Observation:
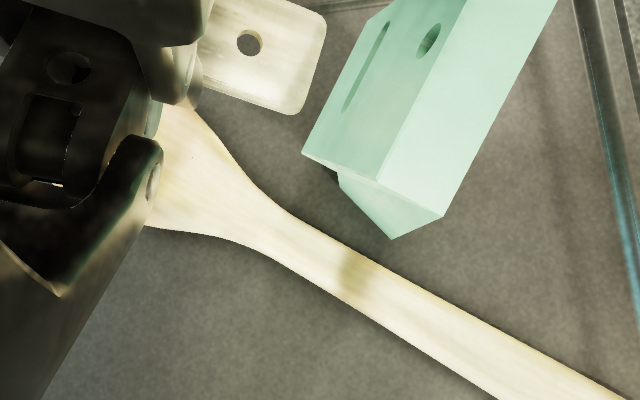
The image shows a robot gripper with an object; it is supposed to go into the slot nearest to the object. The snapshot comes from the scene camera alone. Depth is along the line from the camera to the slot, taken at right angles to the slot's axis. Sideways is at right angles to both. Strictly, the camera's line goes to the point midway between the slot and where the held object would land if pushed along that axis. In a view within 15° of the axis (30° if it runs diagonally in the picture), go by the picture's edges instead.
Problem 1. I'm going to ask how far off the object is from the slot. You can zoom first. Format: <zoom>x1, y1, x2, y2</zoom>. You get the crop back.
<zoom>180, 0, 440, 260</zoom>
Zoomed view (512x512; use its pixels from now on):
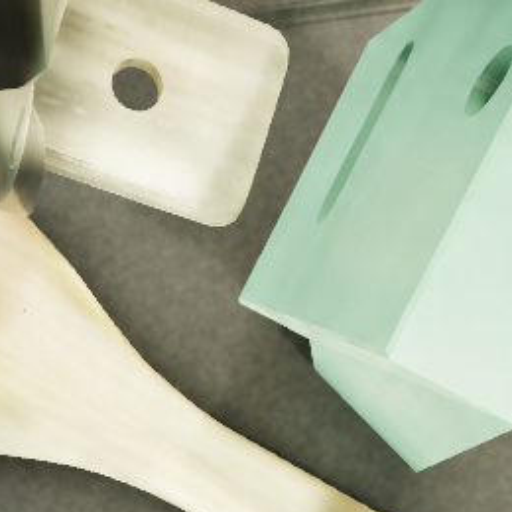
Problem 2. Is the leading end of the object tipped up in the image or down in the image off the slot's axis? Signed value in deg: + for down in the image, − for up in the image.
-8
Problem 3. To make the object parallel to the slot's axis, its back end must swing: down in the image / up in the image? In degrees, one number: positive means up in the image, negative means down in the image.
8
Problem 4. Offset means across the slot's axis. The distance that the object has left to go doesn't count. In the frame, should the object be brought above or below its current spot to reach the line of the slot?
Above
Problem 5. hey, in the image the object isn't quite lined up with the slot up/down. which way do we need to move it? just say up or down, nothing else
up
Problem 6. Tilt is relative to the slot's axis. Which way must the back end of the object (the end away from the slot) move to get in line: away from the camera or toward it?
Away from the camera
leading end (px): (263, 136)
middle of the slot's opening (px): (364, 133)
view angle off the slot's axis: 78 degrees
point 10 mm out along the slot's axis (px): (301, 95)
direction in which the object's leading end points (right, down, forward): [0.91, 0.26, 0.32]
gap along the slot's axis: 1.2 cm
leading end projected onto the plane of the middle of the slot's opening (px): (341, 181)
